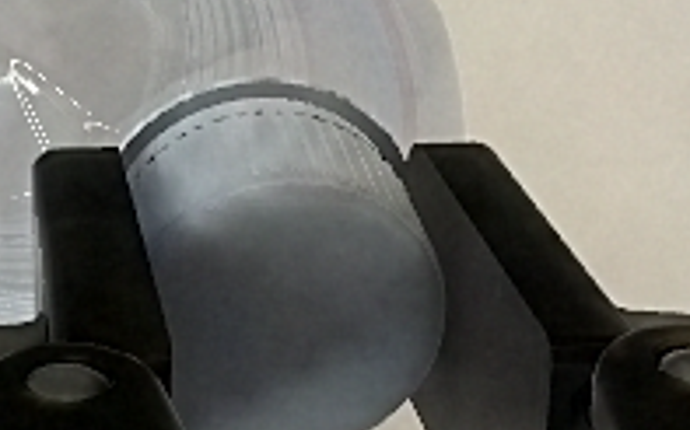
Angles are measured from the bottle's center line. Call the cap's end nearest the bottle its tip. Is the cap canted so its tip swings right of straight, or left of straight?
Right

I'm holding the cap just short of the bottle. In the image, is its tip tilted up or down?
Up

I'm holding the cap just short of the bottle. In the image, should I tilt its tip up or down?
Down
